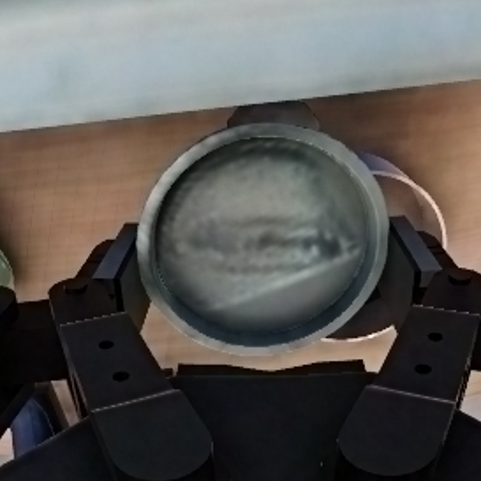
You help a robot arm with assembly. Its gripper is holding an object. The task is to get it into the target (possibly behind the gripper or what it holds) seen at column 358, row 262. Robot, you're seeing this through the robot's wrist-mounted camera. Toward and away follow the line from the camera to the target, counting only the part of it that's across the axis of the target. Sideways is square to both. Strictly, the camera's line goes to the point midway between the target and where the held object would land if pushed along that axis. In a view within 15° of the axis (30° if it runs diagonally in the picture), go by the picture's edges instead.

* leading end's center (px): (262, 237)
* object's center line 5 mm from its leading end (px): (265, 245)
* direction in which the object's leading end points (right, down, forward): [-0.05, -0.18, 0.98]
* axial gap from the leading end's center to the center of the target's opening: 18 mm
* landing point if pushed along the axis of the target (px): (255, 212)
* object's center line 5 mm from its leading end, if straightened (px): (265, 245)
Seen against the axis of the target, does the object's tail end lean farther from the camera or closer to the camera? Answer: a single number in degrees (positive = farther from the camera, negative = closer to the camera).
-1
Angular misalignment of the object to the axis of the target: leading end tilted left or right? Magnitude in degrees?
1° left
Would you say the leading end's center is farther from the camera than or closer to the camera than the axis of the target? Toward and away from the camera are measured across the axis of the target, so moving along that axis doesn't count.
closer
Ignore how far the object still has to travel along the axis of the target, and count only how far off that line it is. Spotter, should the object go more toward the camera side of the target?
No
